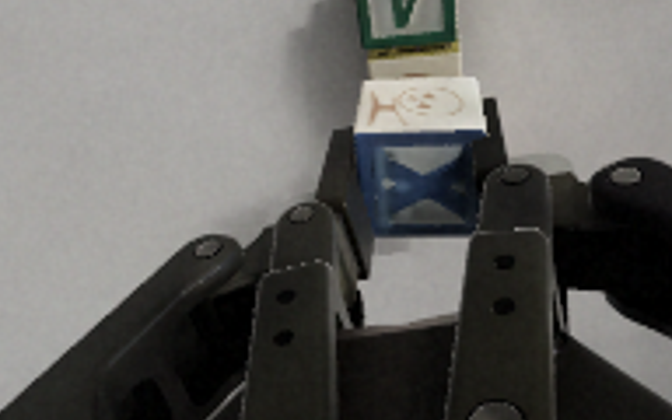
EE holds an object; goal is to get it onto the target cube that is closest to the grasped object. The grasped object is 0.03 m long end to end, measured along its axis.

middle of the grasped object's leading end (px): (421, 126)
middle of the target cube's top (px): (415, 78)
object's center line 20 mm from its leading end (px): (420, 164)
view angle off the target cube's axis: 22.7°
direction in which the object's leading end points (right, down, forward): [0.10, -0.46, 0.88]
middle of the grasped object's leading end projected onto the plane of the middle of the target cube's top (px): (422, 79)
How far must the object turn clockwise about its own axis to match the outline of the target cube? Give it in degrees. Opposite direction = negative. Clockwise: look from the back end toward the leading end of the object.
-4.2
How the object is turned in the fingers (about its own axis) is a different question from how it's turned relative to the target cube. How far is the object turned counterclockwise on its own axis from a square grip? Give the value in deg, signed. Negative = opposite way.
-11.3
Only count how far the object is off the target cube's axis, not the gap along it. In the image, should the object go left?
Yes
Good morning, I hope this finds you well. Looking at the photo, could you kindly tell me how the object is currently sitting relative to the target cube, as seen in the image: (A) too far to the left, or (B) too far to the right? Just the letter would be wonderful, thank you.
B
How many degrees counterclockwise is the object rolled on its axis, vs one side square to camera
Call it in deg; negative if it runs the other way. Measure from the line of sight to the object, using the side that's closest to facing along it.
+2.4
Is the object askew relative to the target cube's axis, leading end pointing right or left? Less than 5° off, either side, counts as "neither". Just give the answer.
neither
